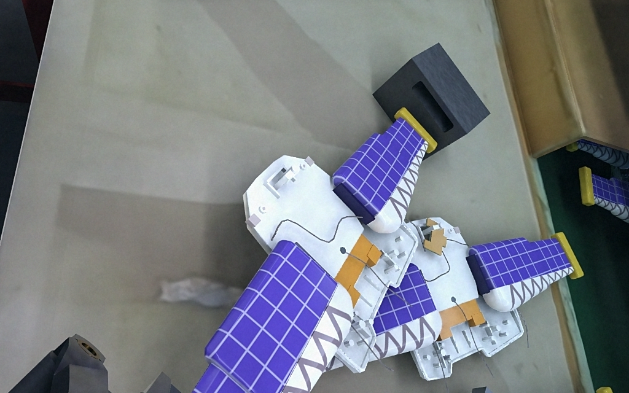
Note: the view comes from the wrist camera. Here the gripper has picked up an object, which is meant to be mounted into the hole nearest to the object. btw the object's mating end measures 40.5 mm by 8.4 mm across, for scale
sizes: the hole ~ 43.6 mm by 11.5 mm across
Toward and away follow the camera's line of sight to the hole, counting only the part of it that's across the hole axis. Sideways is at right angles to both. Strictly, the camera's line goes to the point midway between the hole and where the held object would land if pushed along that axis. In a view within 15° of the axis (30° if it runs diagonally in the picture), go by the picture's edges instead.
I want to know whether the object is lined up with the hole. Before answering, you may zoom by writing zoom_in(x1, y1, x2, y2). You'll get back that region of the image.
zoom_in(250, 20, 480, 250)
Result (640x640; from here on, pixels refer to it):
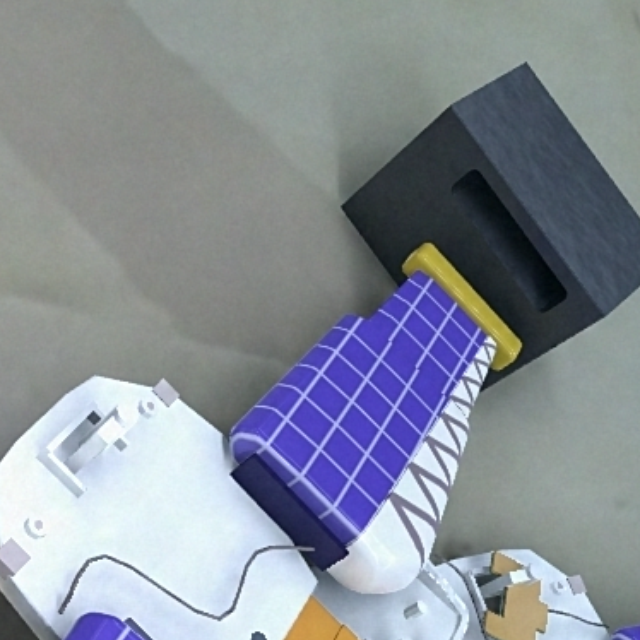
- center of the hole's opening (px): [508, 241]
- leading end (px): [467, 299]
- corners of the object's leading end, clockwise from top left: [408, 255], [429, 238], [525, 343], [503, 359]
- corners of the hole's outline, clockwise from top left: [447, 189], [475, 165], [570, 296], [540, 315]
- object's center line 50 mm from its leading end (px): [415, 382]
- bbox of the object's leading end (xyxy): [408, 238, 525, 359]
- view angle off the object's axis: 28 deg
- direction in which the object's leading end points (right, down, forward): [0.43, -0.53, 0.73]
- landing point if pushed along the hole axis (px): [480, 289]
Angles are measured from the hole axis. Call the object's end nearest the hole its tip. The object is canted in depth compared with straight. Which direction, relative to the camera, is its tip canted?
Away from the camera
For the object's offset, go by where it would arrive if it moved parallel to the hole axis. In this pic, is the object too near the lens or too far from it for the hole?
Too far
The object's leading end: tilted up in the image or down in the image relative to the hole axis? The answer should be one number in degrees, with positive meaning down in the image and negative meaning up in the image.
-10
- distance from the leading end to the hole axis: 0.0178 m
